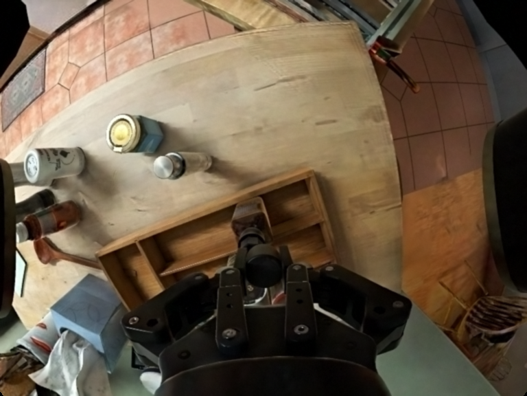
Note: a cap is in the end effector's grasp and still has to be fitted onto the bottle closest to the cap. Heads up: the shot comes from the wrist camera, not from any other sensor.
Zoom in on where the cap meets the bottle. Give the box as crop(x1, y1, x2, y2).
crop(200, 190, 300, 290)
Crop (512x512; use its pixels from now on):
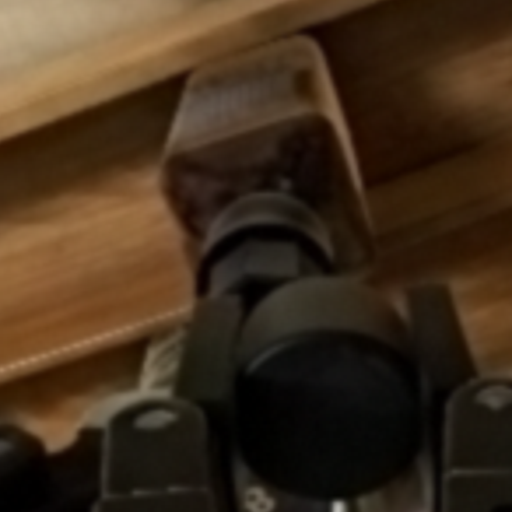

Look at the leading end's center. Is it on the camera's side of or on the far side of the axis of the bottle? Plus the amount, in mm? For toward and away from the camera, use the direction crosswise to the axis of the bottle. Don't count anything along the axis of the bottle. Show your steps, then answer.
Leading end at (325, 355), bottle at (267, 331)
Gap along the axis ≈ 17.2 mm
Pushed straight on, it lands at (320, 308)
Its miss has a component of 20.9 px towards the camera
Scale that way ≈ 5.5 px/mm
Offset = 20.9 / 5.5 = 3.8 mm
=> 3.8 mm to the camera's side

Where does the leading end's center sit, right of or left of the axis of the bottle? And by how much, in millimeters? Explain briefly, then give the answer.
Leading end at (325, 355), bottle at (267, 331)
Gap along the axis ≈ 17.2 mm
Pushed straight on, it lands at (320, 308)
Its miss has a component of 54.3 px right
Scale that way ≈ 6.1 px/mm
Offset = 54.3 / 6.1 = 8.9 mm
=> 8.9 mm right

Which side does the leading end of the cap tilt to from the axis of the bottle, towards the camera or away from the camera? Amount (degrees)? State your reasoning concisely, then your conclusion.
If it were straight, the cap would be seen about 26° from end-on
It's seen about 26° from end-on
Its back end leans 26 - 26 = 0°
=> 0°
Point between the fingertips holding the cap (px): (326, 348)
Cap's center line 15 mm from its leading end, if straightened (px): (329, 402)
